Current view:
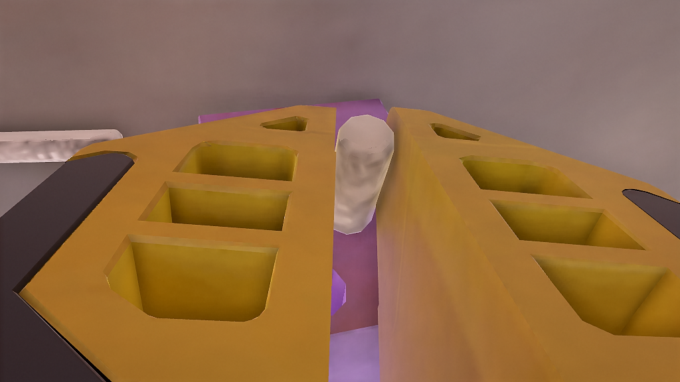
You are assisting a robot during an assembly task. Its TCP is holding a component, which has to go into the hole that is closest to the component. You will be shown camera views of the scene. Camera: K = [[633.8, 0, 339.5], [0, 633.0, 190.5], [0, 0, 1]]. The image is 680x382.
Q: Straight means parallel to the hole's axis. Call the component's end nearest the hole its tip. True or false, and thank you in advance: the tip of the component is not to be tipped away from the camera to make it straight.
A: True
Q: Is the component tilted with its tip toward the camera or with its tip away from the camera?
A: It's tilted 15° with its tip away from the camera.
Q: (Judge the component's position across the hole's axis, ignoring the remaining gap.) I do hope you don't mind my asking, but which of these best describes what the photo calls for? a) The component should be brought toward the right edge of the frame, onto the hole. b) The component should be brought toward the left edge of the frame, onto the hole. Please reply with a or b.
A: b
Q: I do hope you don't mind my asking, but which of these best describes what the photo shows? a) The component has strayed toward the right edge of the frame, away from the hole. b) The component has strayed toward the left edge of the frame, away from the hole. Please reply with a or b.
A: a
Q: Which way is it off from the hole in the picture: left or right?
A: Right
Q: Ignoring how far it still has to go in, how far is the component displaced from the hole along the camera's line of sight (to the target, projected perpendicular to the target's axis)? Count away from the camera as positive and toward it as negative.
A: +2.2 mm
